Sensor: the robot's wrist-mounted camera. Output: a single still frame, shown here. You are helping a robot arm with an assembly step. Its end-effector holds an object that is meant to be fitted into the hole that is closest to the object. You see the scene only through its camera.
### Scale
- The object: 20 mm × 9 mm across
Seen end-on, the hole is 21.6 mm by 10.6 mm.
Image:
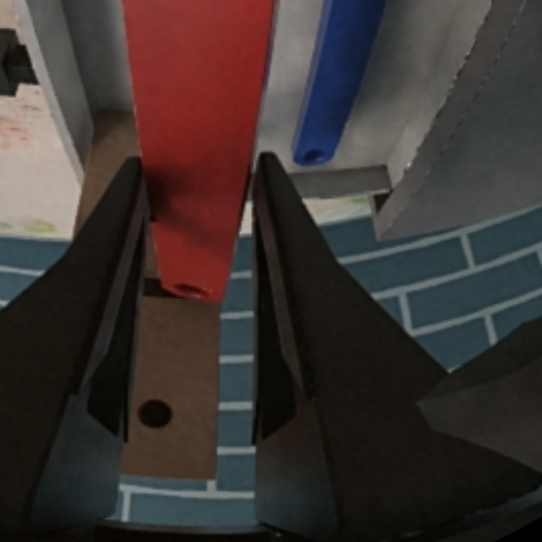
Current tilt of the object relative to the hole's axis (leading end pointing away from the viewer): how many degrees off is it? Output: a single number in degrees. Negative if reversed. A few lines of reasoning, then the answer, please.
Leading end at [195, 287]
50 mm back along its center line: [197, 232]
If it were straight, that would be at [193, 237]
The difference has a component of 5.0 px away from the viewer
At about 3.56 px/mm, that's 5.0 / 3.56 = 1.4 mm
Its rear end leans asin(1.4 / 50) = 2° that way, so its leading end points toward the viewer
=> -2

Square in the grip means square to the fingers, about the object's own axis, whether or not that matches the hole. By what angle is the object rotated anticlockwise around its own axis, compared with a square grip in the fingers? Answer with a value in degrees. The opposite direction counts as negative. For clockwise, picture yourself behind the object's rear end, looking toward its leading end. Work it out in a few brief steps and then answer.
Across its leading end, its midline runs from [176, 282] to [215, 292]
Square in the fingers, that would run from [175, 286] to [215, 287]
So it's rolled about 15° clockwise
=> -15

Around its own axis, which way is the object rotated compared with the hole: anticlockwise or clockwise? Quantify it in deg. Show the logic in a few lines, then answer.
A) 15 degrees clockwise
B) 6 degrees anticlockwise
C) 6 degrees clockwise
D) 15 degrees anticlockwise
Across its leading end, its midline runs from [176, 282] to [215, 292]
Matched to the hole, that would run from [175, 286] to [215, 287]
So it's rolled about 15° clockwise
=> A

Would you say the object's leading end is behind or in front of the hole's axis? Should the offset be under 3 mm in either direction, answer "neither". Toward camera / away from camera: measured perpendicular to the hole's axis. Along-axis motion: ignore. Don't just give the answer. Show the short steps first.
Leading end at [195, 287], hole at [164, 284]
Gap along the axis ≈ 7.1 mm
Pushed straight in, it lands at [196, 292]
Its miss has a component of 12.0 px toward the viewer
Scale that way ≈ 2.58 px/mm
Offset = 12.0 / 2.58 = 4.7 mm
=> In front

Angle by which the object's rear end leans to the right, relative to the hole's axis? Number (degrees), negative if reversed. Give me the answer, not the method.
1
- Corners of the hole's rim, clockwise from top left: [134, 268], [196, 271], [195, 299], [131, 295]
